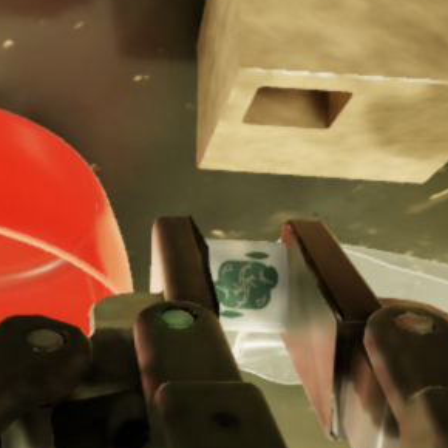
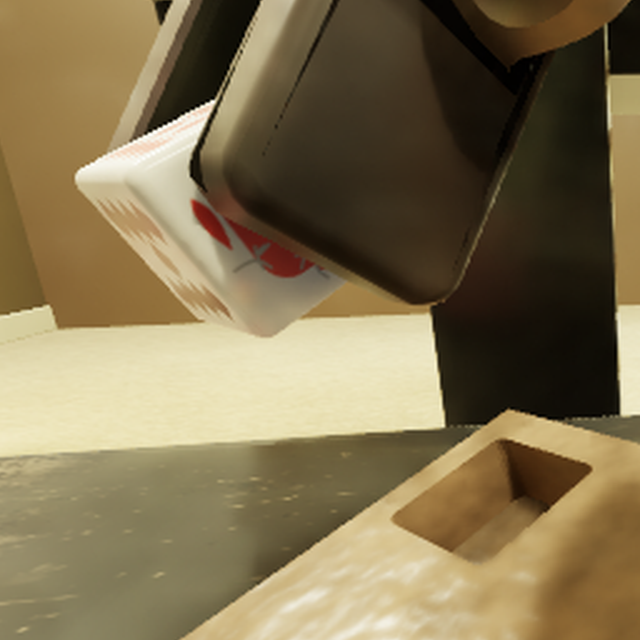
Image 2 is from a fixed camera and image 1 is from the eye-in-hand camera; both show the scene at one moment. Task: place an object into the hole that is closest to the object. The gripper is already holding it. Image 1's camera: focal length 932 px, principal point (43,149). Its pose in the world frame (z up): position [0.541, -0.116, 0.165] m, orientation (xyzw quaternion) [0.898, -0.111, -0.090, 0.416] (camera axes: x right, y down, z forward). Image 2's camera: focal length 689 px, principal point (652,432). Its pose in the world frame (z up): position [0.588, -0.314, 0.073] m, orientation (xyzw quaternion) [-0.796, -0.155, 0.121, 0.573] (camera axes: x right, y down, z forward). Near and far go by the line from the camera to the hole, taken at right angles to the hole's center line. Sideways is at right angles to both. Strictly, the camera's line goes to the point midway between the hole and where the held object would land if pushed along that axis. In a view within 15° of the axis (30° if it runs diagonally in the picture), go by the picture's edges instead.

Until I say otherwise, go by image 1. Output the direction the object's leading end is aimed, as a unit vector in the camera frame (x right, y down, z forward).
[0.05, -0.98, 0.19]

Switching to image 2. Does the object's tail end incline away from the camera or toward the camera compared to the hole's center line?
toward

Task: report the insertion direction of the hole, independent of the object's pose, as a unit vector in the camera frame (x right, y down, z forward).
[0.21, 0.83, 0.52]

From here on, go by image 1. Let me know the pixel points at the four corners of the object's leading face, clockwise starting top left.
(186,245), (199,237), (289,242), (269,249)

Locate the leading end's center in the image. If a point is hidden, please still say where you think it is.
(235,243)

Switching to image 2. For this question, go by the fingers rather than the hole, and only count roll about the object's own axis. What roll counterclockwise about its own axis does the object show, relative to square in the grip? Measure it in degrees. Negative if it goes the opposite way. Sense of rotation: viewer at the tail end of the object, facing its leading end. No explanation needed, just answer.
0

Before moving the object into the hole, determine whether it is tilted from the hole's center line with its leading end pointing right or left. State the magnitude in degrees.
right, 9°

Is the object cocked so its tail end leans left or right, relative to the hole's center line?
left

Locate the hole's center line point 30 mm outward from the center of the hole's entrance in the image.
(379,234)

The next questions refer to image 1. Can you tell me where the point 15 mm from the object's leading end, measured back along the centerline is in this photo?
(234,325)

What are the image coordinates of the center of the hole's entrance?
(295,108)

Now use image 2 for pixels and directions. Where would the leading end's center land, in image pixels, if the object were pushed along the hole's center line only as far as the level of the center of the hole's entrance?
(407,493)

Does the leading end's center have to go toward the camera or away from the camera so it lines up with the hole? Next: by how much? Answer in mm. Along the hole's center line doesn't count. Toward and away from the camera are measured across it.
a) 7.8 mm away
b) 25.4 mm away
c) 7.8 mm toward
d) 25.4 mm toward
c

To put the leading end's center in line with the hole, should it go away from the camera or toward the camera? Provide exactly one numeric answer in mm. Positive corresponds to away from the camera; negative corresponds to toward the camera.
-7.8

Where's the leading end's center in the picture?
(300,285)

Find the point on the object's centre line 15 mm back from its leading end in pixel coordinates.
(188,136)

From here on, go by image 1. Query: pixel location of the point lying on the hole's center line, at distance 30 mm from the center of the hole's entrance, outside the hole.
(299,260)

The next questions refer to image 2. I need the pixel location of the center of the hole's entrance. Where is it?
(491,493)

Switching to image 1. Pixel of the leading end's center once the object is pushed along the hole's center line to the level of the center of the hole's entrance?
(235,114)
